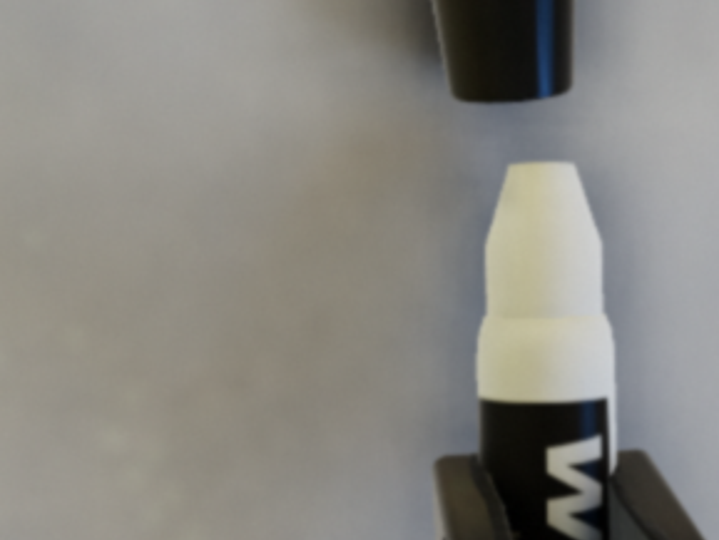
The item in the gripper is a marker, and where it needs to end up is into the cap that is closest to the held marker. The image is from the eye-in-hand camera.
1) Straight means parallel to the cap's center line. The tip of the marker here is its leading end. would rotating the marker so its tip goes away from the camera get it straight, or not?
no
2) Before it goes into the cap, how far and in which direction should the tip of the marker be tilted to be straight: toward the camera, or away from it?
17° toward the camera
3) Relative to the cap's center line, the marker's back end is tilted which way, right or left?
Left
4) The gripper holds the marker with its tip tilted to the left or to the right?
The tip is tilted to the right.
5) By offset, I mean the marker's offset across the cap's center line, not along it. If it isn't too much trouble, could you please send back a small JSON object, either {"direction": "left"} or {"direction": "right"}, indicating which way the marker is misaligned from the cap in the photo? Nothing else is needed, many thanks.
{"direction": "right"}
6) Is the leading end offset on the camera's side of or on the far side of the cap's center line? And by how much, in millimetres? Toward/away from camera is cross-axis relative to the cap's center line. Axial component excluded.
Camera's side, 0.2 mm
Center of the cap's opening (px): (511, 88)
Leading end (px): (541, 164)
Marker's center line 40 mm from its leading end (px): (546, 483)
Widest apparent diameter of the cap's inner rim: 120 px
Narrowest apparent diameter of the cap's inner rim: 22 px
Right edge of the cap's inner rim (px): (571, 84)
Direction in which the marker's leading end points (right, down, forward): [-0.02, -0.99, -0.11]
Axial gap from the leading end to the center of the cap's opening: 9.8 mm
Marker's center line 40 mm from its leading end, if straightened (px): (558, 453)
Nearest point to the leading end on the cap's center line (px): (517, 165)
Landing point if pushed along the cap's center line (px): (536, 87)
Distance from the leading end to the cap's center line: 3.0 mm
